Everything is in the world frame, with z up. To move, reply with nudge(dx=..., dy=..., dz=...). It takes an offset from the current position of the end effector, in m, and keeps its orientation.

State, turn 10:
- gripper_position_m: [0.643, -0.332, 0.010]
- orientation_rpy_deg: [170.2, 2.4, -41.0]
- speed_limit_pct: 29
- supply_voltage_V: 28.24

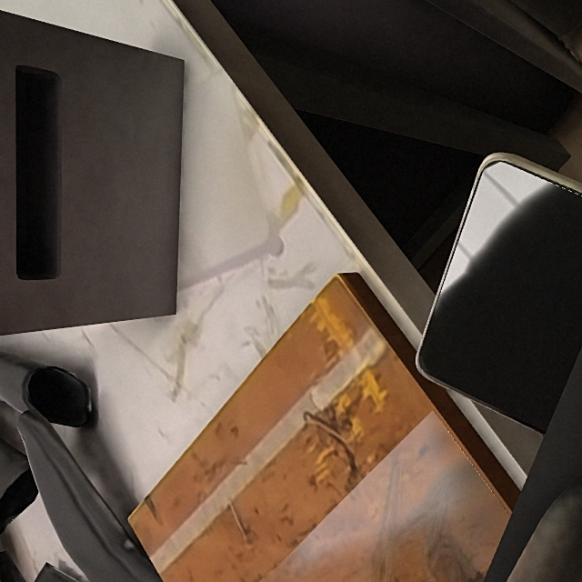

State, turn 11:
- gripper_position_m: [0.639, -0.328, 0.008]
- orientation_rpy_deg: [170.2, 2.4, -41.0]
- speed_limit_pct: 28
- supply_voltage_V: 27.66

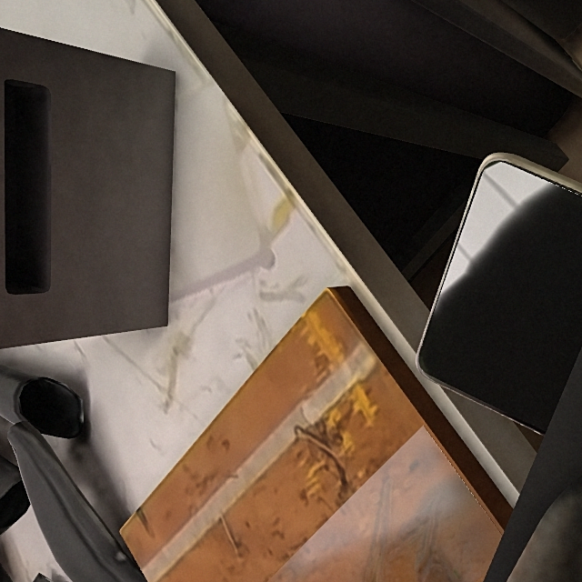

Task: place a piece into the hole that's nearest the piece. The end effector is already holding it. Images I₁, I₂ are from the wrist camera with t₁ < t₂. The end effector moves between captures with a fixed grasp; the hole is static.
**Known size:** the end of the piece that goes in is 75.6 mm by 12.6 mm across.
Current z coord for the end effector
0.008
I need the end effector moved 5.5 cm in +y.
nudge(dx=0.000, dy=0.055, dz=0.000)
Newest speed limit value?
28%
